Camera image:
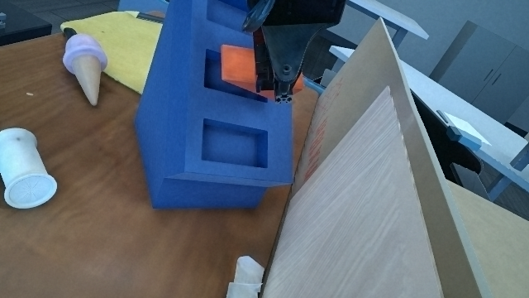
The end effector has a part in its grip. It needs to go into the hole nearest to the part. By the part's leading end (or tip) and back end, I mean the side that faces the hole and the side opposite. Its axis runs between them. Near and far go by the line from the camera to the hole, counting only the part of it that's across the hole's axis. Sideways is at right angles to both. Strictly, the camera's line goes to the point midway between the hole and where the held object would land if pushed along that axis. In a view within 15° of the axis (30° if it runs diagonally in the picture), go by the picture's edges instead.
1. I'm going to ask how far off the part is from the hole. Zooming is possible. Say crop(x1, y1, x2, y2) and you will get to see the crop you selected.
crop(180, 20, 310, 150)
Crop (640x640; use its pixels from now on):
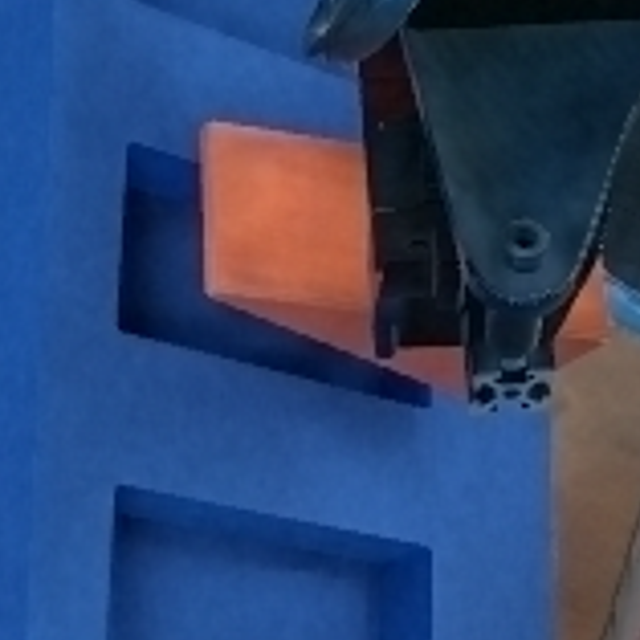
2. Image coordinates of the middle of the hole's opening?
(284, 281)
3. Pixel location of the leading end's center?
(349, 275)
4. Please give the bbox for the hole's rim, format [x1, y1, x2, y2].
[117, 138, 431, 410]
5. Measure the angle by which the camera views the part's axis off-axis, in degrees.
53 degrees
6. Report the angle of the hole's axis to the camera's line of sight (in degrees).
40 degrees
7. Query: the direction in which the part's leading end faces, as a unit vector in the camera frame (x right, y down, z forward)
[-0.69, 0.32, 0.65]
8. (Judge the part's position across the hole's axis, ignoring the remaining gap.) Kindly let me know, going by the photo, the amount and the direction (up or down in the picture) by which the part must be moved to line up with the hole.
Up, 3.9 mm
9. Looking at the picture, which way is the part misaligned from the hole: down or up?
Down
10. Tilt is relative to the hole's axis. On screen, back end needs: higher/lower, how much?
Lower, 4°
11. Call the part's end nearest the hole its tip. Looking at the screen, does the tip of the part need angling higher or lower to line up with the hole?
Higher
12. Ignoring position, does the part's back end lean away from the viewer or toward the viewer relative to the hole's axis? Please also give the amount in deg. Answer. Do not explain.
away, 11 degrees
